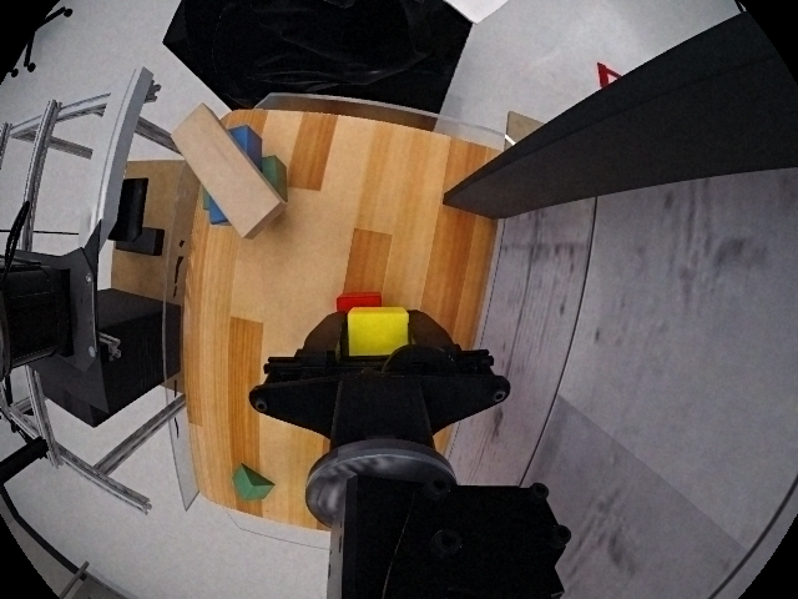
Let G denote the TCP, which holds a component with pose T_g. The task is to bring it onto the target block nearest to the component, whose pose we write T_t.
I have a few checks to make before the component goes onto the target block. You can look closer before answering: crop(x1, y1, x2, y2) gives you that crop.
crop(300, 240, 460, 400)
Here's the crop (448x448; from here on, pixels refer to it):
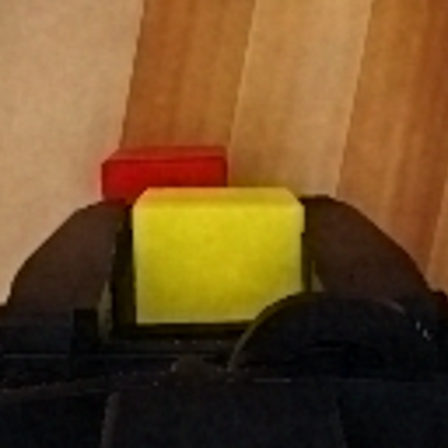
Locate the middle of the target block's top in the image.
[165, 220]
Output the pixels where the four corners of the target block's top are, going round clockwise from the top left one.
[99, 161], [226, 156], [230, 277], [107, 282]
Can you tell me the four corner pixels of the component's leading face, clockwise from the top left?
[143, 188], [289, 187], [288, 325], [146, 326]
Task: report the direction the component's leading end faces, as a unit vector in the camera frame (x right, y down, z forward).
[-0.08, -0.07, 0.99]
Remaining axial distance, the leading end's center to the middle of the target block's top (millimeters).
Hard to tell from nearly end-on: probably 17 to 38 mm. A look from the side would settle it.
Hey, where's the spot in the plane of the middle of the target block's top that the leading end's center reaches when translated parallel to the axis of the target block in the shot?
[216, 232]
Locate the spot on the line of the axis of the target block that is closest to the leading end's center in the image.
[158, 244]
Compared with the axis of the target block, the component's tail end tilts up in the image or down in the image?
up
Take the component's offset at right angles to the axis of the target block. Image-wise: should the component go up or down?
Up
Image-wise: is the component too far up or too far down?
Too far down
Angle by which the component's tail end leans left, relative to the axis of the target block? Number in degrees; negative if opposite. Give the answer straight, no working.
-1
